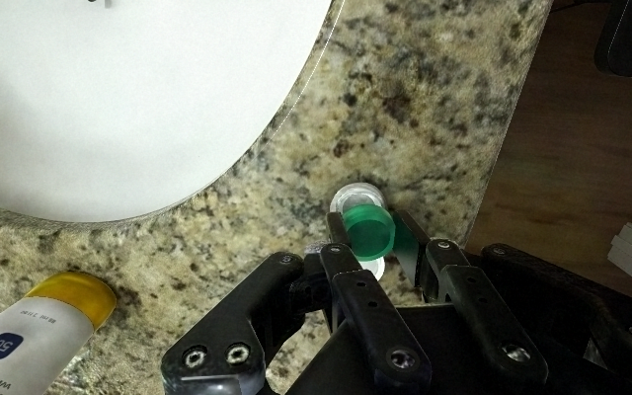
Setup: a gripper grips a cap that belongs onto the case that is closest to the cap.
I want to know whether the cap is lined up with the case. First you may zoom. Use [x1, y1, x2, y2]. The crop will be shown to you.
[290, 170, 390, 270]
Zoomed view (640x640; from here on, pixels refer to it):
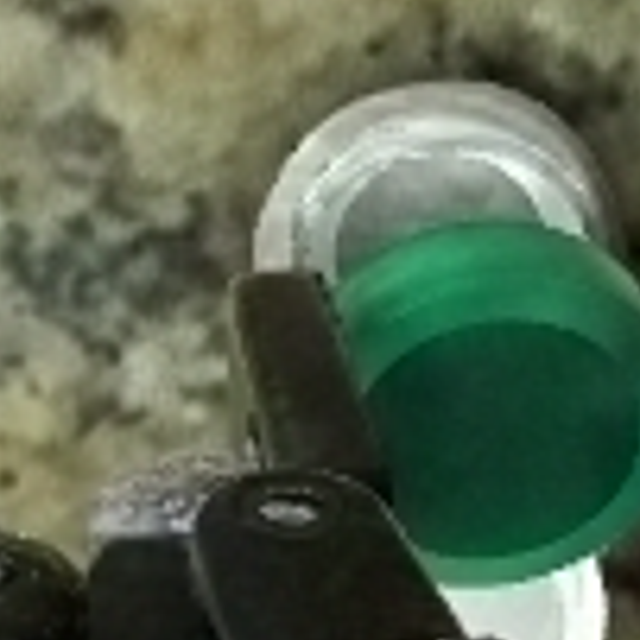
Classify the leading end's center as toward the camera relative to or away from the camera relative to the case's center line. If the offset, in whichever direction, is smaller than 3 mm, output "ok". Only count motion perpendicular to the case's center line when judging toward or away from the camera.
Away
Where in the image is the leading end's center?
(473, 376)
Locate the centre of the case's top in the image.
(447, 284)
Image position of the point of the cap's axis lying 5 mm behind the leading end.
(484, 412)
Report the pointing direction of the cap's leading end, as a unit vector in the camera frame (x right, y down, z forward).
[-0.06, -0.50, 0.86]
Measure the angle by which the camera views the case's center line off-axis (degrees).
26
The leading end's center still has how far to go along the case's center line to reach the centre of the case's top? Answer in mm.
7.5 mm
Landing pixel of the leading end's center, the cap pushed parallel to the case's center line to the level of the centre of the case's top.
(464, 335)
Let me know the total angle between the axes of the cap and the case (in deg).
9
